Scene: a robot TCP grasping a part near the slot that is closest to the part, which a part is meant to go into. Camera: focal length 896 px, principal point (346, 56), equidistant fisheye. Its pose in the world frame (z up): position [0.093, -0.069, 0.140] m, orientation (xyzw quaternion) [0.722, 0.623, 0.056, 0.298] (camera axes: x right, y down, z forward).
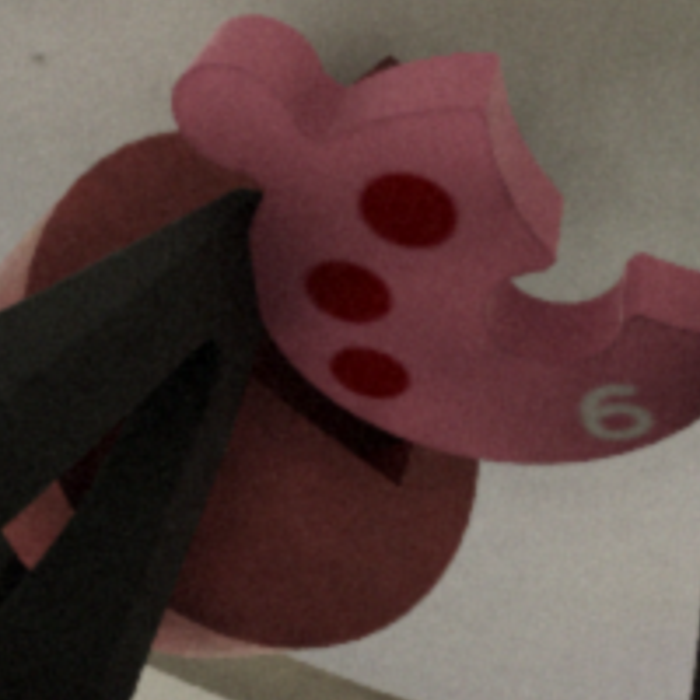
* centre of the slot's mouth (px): (288, 369)
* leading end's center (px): (341, 372)
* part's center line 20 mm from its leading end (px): (469, 309)
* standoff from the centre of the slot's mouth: 14.3 mm
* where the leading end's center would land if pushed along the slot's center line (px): (268, 407)
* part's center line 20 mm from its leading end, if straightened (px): (469, 307)
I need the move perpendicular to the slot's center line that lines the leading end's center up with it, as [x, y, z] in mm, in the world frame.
[0.3, 0.2, -6.6]
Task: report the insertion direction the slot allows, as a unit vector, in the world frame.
[0.58, -0.82, 0.00]
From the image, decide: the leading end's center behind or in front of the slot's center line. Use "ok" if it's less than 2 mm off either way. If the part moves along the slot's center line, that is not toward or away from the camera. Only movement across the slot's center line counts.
in front
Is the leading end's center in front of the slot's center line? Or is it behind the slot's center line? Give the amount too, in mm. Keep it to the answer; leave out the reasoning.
5.8 mm in front
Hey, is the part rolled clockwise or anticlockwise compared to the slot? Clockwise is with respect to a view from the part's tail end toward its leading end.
anticlockwise
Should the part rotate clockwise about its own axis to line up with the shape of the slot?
yes
